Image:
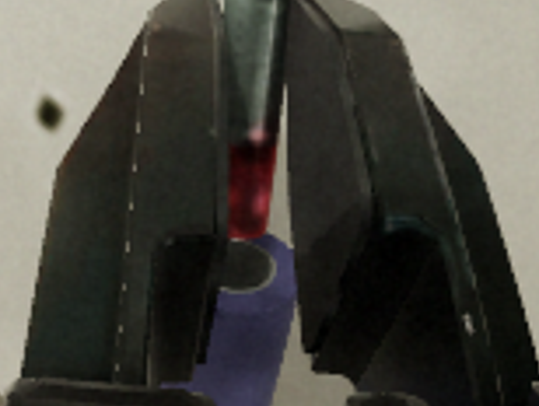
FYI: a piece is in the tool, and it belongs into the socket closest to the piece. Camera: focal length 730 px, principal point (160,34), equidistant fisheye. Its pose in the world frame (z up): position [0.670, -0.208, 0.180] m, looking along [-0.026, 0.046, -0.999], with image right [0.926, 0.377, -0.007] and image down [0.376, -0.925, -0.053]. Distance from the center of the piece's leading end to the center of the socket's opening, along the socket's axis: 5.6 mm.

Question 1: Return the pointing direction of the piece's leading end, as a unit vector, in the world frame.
[0.29, -0.95, -0.13]
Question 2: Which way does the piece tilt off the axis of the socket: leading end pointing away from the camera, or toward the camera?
toward
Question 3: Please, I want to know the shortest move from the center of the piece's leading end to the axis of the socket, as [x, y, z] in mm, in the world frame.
[0.9, 0.3, 0.0]
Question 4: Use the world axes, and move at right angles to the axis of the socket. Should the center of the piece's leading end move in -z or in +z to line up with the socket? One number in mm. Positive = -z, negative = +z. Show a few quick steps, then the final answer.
Move right ≈ 1.0 mm, along [0.96, 0.25, 0.13]
Move away from the camera ≈ 0.2 mm, along [0.00, 0.44, -0.90]
z: 1.0 × 0.13 + 0.2 × -0.9 = -0.1 mm
Answer: +0.1
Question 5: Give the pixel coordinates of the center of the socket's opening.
(234,264)
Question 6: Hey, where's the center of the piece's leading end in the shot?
(232,236)
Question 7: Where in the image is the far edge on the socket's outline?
(237,242)
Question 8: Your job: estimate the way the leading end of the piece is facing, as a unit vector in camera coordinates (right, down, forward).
[-0.09, 0.99, 0.08]
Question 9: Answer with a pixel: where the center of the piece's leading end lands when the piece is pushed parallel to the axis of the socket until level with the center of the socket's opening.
(228,264)
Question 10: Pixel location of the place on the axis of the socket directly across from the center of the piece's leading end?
(238,237)
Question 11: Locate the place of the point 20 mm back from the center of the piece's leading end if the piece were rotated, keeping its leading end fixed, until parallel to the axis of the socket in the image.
(248,123)
